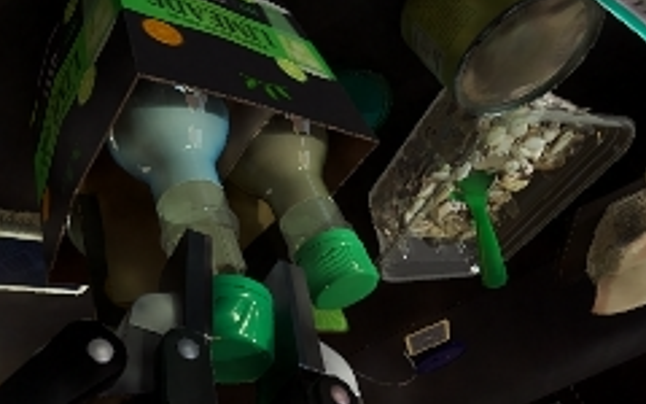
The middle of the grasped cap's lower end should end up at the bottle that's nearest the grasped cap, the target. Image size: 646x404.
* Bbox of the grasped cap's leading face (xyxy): [184, 273, 272, 324]
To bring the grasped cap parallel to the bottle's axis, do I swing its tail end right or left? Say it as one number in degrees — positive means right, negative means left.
+18
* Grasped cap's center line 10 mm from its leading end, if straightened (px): (238, 333)
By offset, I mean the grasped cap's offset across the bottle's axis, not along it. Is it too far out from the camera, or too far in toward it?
Too far in toward the camera, 4.0 mm.
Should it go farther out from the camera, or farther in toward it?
Farther out from the camera, 4.0 mm.
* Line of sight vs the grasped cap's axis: 56 deg
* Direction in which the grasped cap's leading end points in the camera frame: [0.06, -0.64, 0.76]
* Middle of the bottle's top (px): (214, 281)
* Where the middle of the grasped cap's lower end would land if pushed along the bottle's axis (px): (219, 272)
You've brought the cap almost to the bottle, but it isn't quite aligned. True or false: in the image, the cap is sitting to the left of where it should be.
False
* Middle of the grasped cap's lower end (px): (228, 300)
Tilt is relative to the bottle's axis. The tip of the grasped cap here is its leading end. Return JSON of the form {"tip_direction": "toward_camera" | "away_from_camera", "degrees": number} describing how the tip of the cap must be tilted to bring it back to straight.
{"tip_direction": "toward_camera", "degrees": 9}
